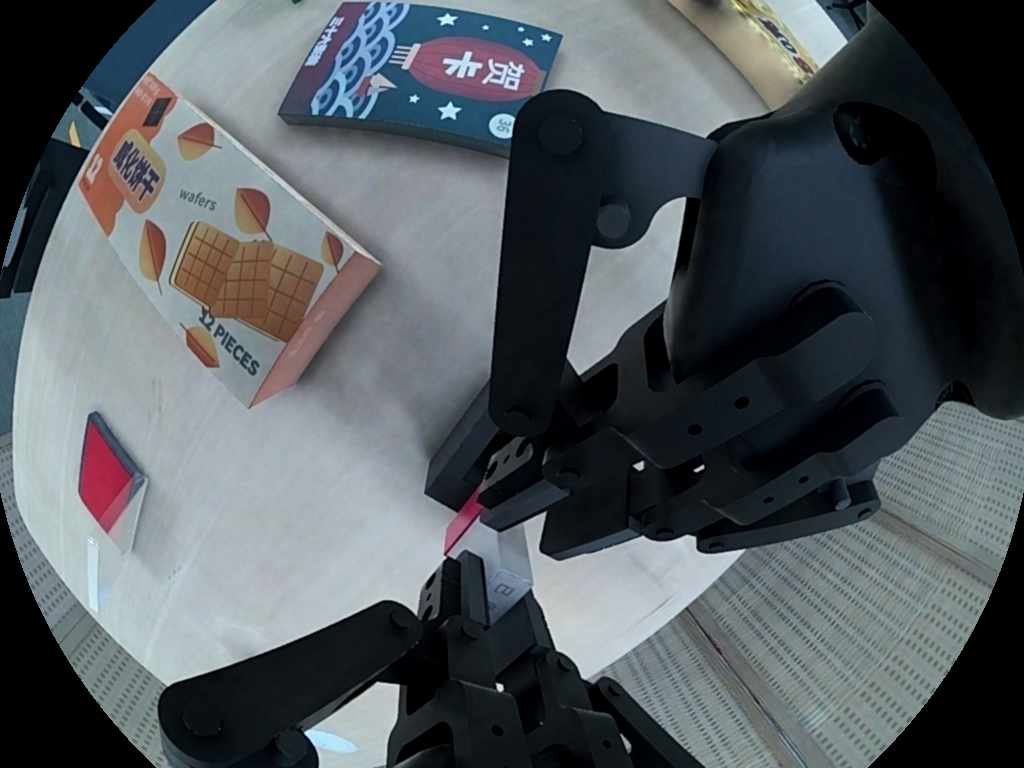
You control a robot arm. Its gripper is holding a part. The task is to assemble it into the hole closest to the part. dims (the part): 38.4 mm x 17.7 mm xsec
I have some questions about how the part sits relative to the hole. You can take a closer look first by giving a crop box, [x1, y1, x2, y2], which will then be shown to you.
[320, 290, 630, 600]
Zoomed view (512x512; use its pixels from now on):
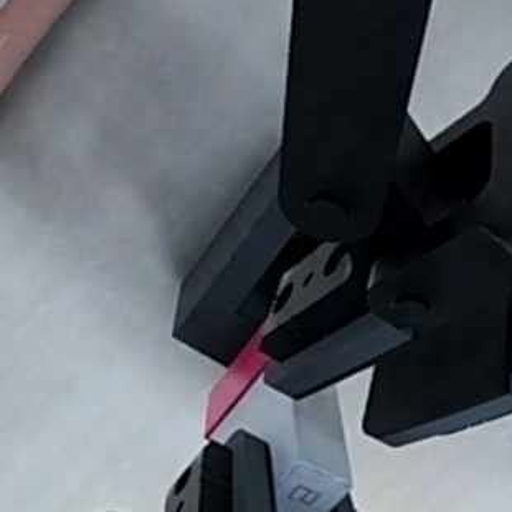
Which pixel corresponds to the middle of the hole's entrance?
(305, 276)
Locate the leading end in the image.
(268, 364)
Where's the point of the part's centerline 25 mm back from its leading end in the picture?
(270, 413)
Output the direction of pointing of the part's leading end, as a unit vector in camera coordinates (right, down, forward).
[-0.10, -0.18, 0.98]
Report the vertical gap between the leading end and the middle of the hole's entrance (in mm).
5.1 mm
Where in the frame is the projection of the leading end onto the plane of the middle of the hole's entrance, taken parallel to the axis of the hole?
(267, 355)
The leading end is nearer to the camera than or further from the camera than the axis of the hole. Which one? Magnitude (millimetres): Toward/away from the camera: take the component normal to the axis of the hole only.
Further, 23.2 mm
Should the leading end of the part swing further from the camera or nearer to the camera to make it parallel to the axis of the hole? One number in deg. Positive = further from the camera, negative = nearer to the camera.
-1
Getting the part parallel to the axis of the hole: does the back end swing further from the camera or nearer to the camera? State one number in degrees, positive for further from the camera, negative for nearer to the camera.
1
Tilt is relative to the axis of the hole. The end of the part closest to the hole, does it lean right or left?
It leans right.
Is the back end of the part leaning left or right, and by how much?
Left, 2°
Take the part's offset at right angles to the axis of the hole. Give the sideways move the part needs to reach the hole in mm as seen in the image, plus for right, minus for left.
+15.5 mm
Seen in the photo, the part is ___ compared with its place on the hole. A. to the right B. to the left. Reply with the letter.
B
